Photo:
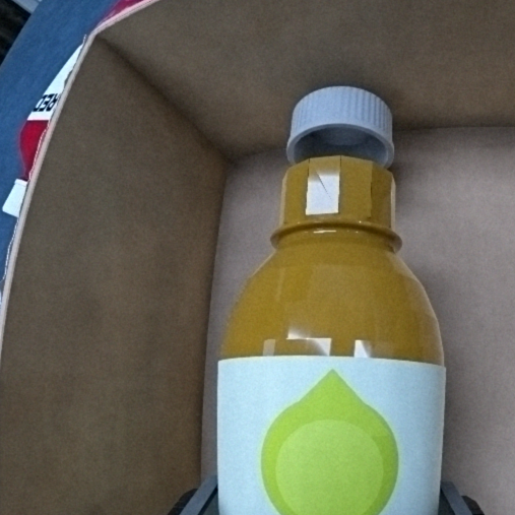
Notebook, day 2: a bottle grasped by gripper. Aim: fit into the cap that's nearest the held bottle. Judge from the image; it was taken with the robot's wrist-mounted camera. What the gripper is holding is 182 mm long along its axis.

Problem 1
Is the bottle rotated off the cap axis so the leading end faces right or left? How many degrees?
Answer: 0°

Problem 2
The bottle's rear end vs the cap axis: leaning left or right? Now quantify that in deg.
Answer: 0°

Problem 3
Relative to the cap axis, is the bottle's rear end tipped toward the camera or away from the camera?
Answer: away

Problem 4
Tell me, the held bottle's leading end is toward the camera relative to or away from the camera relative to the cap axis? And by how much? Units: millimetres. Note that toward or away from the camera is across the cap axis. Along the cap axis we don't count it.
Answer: toward, 24.4 mm

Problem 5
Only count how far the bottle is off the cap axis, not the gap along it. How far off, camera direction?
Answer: 24.4 mm too close to the camera.

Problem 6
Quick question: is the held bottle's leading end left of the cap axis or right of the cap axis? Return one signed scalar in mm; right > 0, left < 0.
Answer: 0.1
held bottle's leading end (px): (339, 181)
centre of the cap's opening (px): (340, 155)
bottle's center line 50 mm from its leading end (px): (333, 332)
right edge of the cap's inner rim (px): (388, 158)
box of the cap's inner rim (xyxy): [292, 126, 387, 180]
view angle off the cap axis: 53°
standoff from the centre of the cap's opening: 29.0 mm
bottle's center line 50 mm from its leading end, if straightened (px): (332, 328)
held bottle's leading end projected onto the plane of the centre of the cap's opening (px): (342, 116)
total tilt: 7°
